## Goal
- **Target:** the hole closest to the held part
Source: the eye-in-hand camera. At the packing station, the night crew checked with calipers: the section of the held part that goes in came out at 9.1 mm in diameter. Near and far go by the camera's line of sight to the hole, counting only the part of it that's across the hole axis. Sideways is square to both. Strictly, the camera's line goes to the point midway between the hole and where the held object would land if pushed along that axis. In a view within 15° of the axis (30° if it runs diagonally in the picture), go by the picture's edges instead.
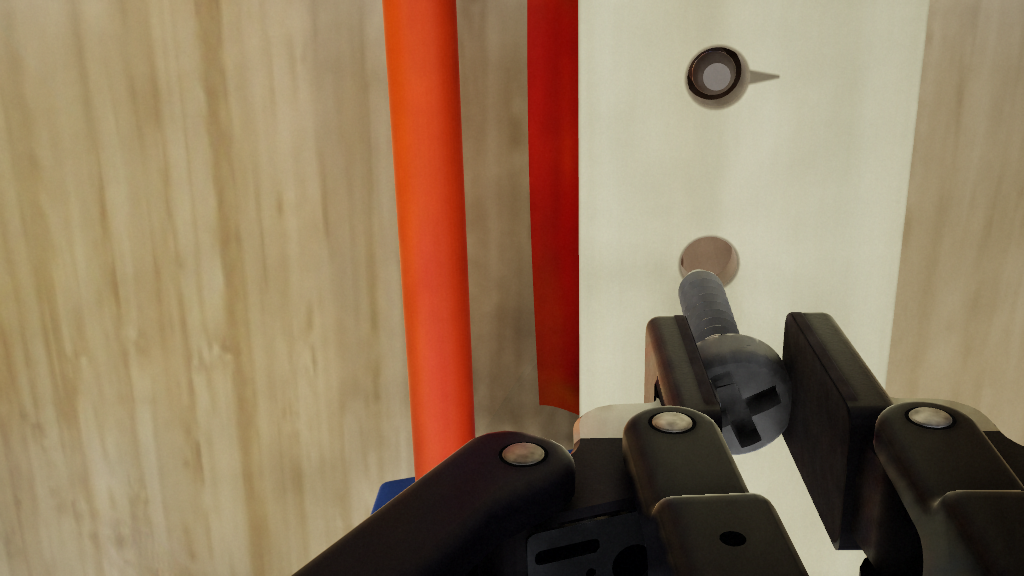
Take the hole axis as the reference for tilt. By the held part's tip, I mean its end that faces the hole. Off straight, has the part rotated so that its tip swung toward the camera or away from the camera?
Toward the camera
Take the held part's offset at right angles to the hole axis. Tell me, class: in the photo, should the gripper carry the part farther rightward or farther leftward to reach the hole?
It should carry it farther rightward.
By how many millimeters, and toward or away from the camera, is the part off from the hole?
2.1 mm toward the camera.
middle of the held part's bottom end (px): [697, 281]
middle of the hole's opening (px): [709, 264]
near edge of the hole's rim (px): [700, 238]
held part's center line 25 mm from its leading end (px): [714, 338]
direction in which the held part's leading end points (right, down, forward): [0.04, -0.42, 0.91]
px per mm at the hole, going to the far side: 4.3
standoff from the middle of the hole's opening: 1.31 cm
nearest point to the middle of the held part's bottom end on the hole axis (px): [716, 285]
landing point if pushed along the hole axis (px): [691, 260]
